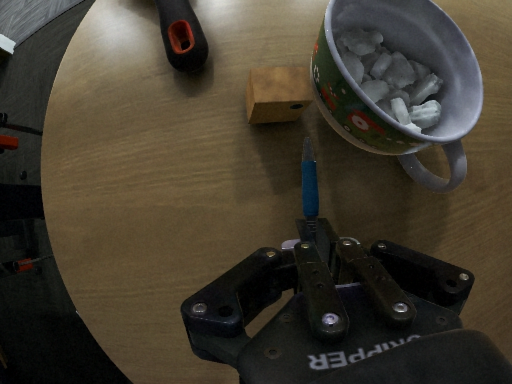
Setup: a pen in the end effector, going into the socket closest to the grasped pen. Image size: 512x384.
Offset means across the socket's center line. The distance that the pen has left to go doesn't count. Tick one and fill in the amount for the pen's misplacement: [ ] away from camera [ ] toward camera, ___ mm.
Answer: Away from camera, 5 mm
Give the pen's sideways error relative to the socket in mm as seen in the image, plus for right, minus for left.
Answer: +4 mm
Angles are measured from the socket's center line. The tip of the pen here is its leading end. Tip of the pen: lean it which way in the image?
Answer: Left
